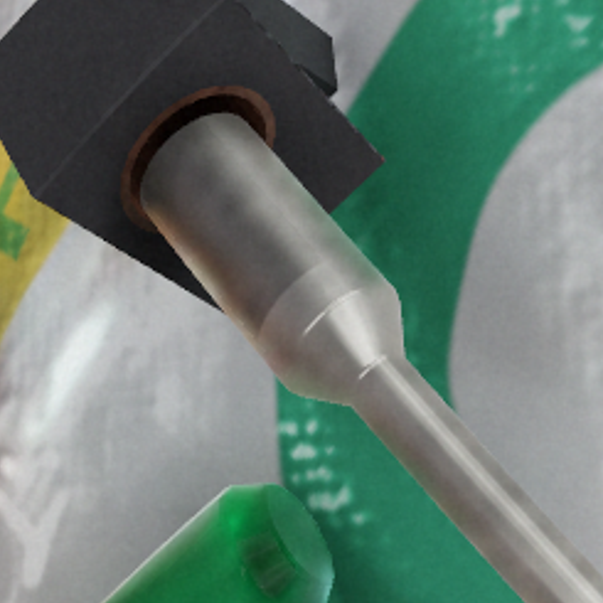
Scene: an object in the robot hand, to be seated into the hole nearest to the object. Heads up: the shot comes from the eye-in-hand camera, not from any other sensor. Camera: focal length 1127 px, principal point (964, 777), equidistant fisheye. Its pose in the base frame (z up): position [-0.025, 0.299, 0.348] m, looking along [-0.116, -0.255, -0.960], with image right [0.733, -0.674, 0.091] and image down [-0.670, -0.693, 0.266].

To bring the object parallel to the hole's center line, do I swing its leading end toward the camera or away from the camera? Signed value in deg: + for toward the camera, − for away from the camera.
-6.2
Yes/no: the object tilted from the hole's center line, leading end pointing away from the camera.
no
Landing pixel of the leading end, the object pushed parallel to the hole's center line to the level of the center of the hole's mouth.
(186, 154)
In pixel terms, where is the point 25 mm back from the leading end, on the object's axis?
(291, 282)
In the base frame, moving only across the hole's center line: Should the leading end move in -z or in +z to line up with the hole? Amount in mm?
3 mm -z
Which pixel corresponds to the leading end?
(194, 165)
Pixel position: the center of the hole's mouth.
(198, 161)
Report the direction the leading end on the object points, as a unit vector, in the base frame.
[0.01, 1.00, -0.10]
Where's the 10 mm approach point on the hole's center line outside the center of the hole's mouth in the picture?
(229, 201)
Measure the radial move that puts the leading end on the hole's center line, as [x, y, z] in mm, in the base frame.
[0.0, -0.6, -2.7]
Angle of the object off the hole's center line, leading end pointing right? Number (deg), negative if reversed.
-1.3
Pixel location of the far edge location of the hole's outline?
(229, 200)
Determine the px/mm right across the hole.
7.9
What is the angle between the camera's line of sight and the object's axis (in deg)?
50.0
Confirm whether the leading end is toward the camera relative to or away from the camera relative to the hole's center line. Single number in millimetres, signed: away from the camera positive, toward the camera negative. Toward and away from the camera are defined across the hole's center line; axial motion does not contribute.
-3
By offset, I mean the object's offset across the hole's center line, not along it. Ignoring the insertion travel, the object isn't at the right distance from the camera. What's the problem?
It's too close to the camera.
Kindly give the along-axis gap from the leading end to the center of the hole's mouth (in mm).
3
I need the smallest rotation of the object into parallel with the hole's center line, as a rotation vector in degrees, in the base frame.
[-6, 0, 0]
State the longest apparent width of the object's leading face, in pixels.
136
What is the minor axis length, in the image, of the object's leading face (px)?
77
